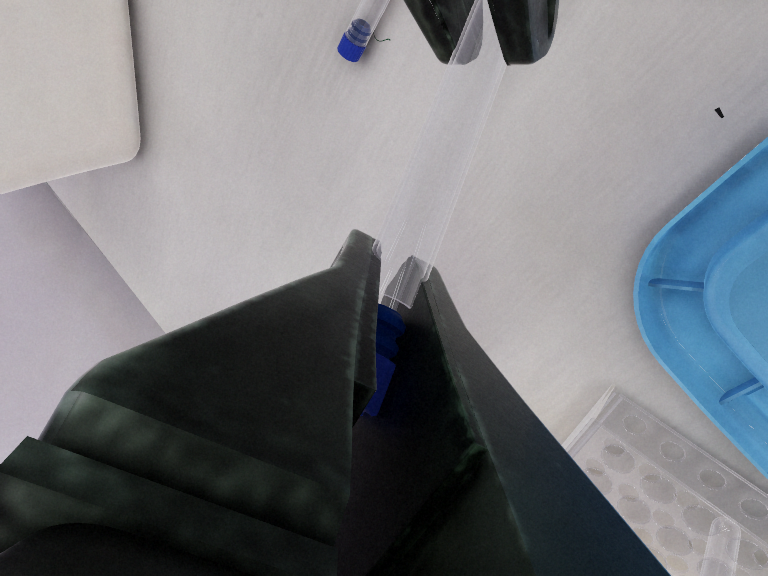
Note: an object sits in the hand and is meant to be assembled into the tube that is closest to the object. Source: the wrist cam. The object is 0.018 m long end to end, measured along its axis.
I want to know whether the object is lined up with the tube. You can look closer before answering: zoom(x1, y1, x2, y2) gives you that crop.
zoom(330, 260, 430, 360)
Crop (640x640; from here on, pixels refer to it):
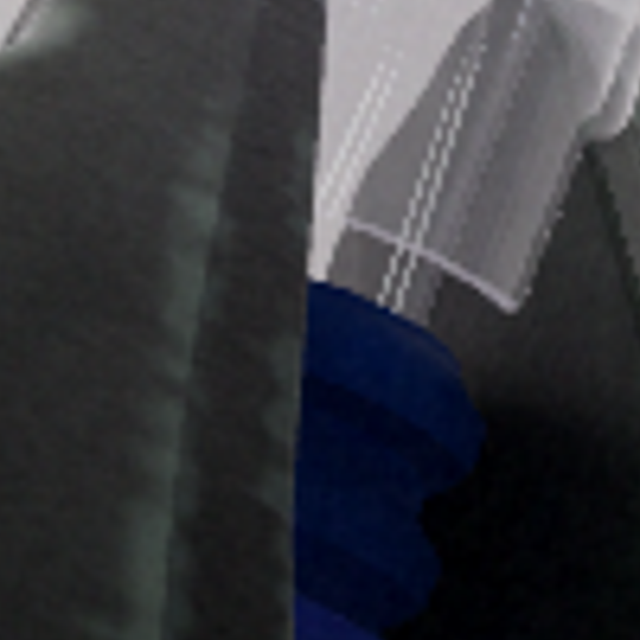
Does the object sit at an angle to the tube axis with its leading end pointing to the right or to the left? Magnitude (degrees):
0 degrees
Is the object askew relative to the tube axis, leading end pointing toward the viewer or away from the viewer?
away
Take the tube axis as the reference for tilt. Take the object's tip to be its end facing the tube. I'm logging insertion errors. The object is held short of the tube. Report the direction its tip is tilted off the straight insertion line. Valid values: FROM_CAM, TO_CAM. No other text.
FROM_CAM
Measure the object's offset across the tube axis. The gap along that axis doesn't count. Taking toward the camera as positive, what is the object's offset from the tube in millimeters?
1.7 mm
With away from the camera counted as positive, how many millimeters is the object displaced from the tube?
-1.7 mm
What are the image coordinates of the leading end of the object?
(335, 332)
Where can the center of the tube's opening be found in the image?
(349, 272)
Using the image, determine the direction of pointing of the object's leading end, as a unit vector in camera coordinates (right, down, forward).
[0.34, -0.87, 0.35]
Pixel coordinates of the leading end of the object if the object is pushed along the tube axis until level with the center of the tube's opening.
(363, 262)
